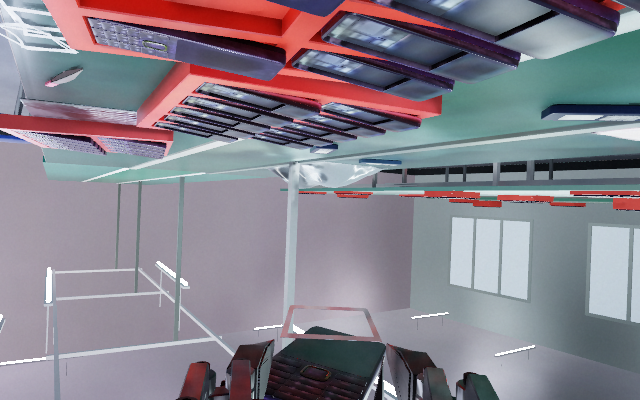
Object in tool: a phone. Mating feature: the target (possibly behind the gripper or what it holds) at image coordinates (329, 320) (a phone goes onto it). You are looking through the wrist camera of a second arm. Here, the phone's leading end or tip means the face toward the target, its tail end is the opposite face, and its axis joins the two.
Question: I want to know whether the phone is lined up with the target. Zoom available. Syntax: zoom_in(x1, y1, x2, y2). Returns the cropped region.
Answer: zoom_in(160, 140, 420, 400)
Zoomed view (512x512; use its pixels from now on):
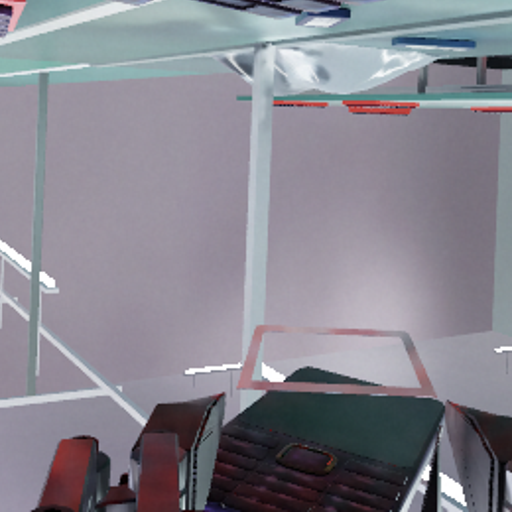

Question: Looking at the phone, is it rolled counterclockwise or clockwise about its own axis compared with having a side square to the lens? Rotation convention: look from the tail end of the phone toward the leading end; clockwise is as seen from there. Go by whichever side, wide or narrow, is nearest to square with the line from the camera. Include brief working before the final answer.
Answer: Across its leading end, its midline runs from (243, 406) to (422, 456)
Square to the camera, that would run from (238, 411) to (423, 450)
So it's rolled about 11° counterclockwise
Answer: counterclockwise

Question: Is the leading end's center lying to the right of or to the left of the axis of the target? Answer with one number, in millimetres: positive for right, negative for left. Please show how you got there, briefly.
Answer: Leading end at (330, 430), target at (334, 356)
Gap along the axis ≈ 21.1 mm
Pushed straight on, it lands at (333, 355)
Its miss has a component of 0.8 px left
Scale that way ≈ 3.55 px/mm
Offset = 0.8 / 3.55 = 0.2 mm
Answer: -0.2

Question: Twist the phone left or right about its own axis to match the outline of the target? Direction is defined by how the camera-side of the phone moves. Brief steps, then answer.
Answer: Across its leading end, its midline runs from (243, 406) to (422, 456)
Matched to the target, that would run from (237, 413) to (422, 448)
So it's rolled about 15° left
Answer: right

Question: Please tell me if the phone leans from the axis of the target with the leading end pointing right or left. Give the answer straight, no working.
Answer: right

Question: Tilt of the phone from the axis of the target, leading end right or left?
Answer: right
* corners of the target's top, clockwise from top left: (255, 324), (408, 330), (438, 398), (235, 390)
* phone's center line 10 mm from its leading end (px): (323, 465)
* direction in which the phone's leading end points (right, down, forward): [0.18, -0.98, 0.00]
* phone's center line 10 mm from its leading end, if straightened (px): (328, 466)
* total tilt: 8°
